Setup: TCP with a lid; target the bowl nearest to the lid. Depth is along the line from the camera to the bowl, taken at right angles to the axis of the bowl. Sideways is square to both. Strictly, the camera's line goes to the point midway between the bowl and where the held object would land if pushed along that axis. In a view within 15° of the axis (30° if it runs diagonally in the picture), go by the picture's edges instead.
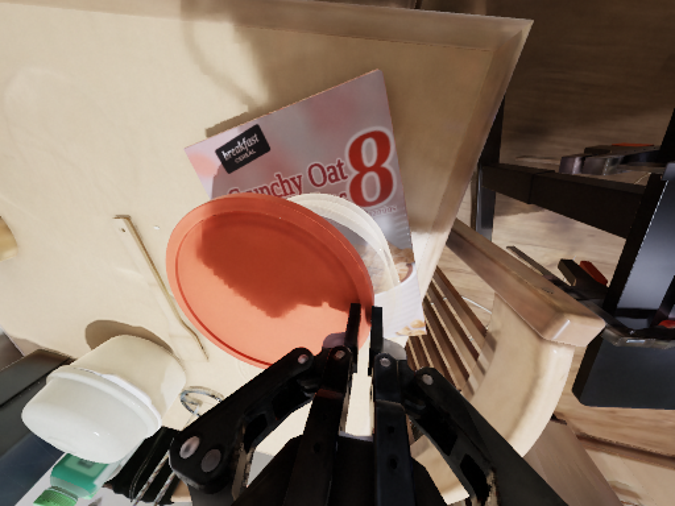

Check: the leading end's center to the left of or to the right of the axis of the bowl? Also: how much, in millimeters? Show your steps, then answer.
Leading end at [270, 297], bowl at [302, 300]
Gap along the axis ≈ 2.7 mm
Pushed straight on, it lands at [271, 295]
Its miss has a component of 29.1 px to the left
Scale that way ≈ 1.29 px/mm
Offset = 29.1 / 1.29 = 22.6 mm
Answer: Left, 22.6 mm

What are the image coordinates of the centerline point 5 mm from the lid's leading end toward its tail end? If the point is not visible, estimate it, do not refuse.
[267, 301]

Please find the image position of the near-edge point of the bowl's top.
[351, 222]

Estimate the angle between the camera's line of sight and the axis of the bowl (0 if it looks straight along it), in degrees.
43 deg

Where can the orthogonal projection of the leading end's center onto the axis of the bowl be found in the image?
[300, 303]
